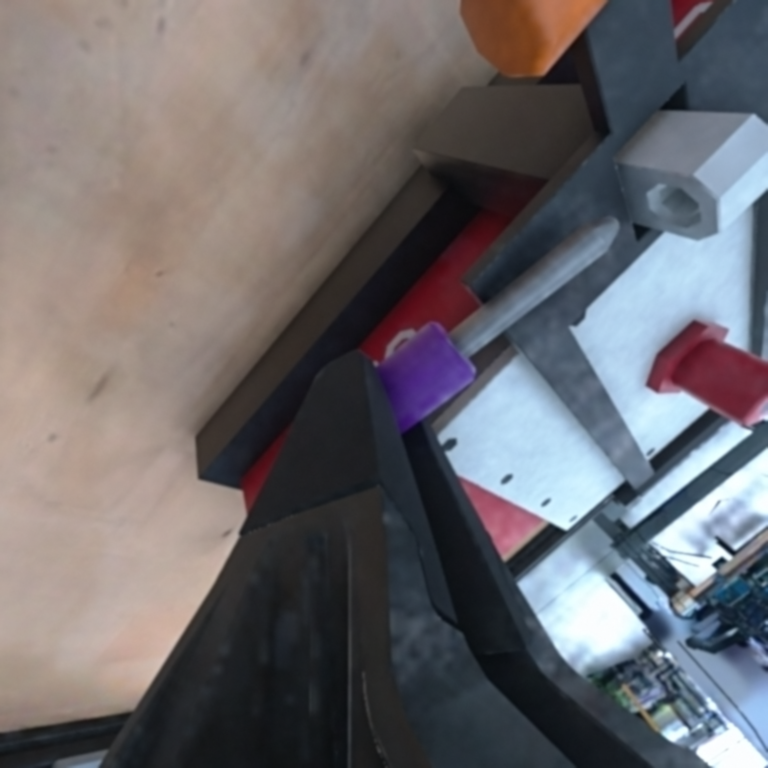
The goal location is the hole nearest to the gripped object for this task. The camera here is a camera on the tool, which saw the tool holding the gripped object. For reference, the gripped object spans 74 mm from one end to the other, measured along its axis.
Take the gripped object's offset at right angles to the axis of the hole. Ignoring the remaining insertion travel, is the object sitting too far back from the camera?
No.
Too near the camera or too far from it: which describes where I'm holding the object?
Too near the camera.
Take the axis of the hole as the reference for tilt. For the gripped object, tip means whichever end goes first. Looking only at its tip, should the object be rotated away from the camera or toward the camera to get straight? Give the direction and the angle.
Away from the camera, 5°
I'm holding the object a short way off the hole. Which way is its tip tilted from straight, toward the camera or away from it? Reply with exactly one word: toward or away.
toward
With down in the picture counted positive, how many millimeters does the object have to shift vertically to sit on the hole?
5.4 mm
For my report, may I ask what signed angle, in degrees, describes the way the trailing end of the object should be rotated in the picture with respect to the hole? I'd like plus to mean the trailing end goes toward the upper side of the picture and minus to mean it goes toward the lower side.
-8°
